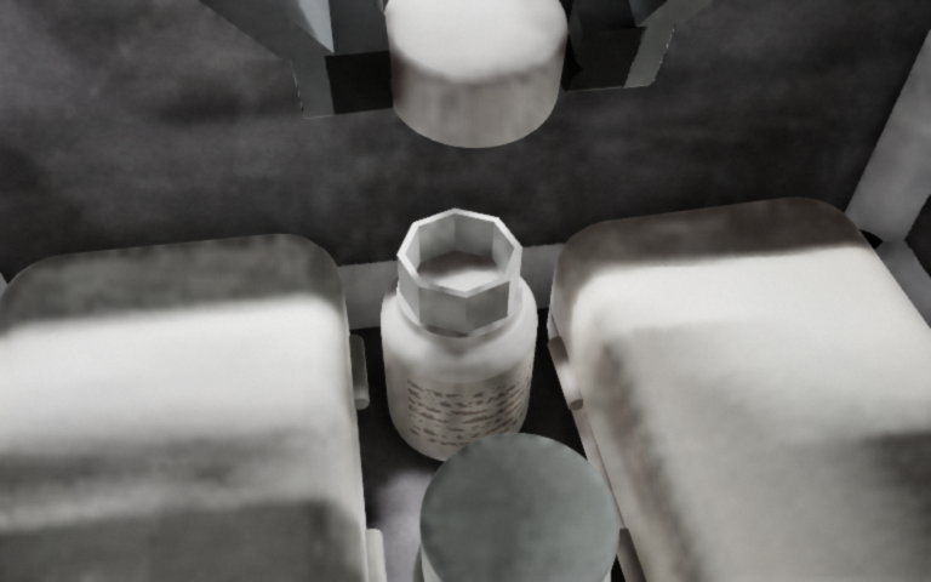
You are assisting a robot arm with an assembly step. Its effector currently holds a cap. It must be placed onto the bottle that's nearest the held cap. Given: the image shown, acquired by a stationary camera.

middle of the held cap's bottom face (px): (472, 84)
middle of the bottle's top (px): (460, 250)
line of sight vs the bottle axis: 44.6 deg
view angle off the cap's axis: 46.0 deg
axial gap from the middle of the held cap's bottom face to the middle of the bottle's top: 33.0 mm
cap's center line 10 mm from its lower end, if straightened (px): (473, 32)
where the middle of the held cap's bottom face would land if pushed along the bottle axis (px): (469, 223)
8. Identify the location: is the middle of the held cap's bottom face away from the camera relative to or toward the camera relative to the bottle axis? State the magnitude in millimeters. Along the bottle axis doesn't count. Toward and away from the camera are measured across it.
away, 7.6 mm
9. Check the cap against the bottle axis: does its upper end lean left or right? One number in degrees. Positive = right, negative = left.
+1.2
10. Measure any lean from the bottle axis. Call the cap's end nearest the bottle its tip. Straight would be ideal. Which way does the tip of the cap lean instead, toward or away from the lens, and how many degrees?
Away from the lens, 9.4°
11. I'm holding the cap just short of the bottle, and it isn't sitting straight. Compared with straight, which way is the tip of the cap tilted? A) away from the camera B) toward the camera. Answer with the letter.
A
